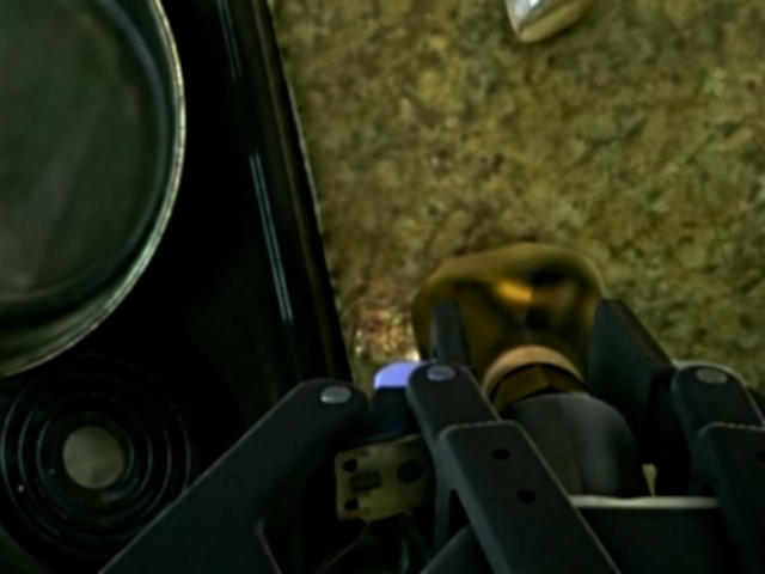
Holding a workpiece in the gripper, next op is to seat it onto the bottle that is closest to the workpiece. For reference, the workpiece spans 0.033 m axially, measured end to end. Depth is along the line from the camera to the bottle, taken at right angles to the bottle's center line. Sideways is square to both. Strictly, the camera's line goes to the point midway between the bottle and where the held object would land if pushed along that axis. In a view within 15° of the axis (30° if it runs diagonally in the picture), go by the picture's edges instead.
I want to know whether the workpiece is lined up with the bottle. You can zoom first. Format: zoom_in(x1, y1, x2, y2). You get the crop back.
zoom_in(380, 300, 650, 570)
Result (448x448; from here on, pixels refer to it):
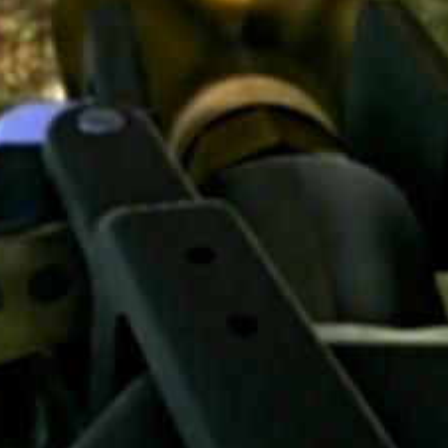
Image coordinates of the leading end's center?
(283, 235)
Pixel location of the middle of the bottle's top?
(283, 238)
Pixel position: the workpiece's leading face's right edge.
(411, 205)
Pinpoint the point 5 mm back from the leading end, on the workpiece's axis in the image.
(290, 269)
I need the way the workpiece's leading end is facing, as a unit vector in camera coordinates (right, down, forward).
[0.01, -0.63, 0.77]
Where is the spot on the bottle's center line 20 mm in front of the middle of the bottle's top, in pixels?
(303, 290)
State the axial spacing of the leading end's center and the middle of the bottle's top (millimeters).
11 mm
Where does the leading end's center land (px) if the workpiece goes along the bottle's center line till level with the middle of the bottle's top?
(274, 211)
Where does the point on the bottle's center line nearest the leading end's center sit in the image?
(293, 265)
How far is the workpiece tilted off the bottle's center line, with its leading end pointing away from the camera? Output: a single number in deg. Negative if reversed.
-35
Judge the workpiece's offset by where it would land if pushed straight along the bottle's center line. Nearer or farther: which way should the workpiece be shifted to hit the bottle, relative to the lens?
Farther
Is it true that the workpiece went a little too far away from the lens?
No
